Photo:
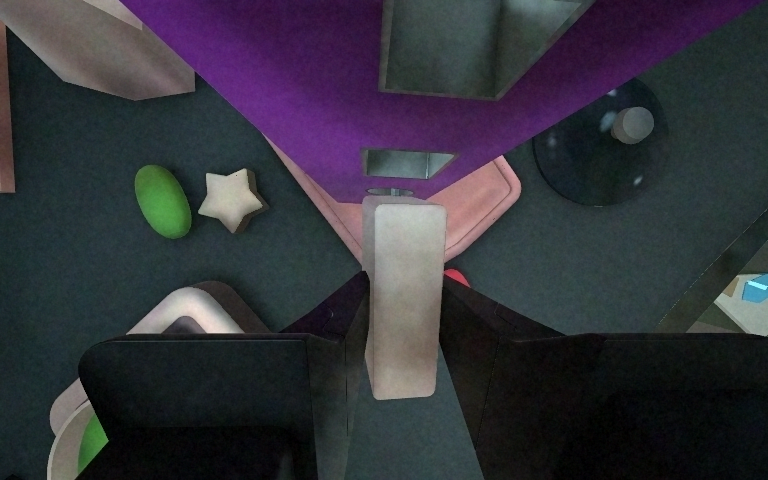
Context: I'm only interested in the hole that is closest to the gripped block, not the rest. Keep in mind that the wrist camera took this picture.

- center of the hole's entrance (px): (403, 166)
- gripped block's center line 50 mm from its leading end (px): (394, 323)
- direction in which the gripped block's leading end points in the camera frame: [0.03, -0.97, -0.24]
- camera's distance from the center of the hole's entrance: 9.8 cm
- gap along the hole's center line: 11 mm
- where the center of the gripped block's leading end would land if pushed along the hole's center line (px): (401, 167)
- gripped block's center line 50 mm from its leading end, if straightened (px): (392, 336)

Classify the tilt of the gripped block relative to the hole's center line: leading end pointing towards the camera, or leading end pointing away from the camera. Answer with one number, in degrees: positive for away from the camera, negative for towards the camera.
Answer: -12

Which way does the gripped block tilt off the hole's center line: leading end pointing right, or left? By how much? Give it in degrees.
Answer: left, 1°

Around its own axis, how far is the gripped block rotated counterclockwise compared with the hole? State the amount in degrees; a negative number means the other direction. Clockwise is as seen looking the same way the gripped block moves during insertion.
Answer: -9

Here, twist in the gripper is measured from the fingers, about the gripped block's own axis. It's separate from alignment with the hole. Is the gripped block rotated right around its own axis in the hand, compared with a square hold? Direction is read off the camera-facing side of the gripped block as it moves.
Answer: yes
